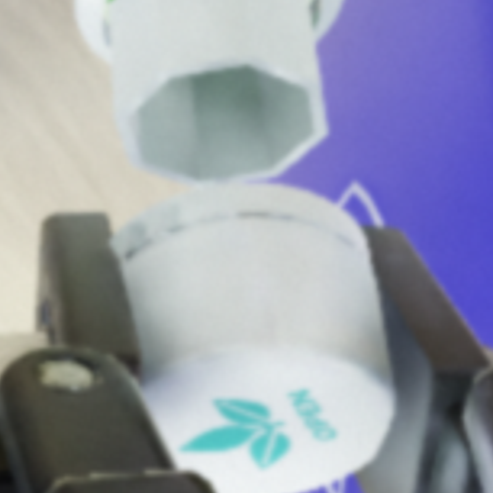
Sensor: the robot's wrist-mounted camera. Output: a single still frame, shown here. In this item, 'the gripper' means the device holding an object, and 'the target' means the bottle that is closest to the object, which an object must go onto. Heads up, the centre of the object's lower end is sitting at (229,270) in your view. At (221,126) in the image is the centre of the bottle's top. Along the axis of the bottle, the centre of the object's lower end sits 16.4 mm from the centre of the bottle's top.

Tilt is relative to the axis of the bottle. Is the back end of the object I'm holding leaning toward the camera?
Yes.
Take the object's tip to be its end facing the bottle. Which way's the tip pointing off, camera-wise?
Away from the camera.
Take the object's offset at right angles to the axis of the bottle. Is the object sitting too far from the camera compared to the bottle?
Yes
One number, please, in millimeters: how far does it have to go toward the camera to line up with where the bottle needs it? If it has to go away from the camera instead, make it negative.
+4.4 mm
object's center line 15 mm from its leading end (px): (244,384)
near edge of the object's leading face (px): (220,181)
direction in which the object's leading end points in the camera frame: [0.00, -0.78, 0.63]
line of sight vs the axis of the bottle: 53°
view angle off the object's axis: 52°
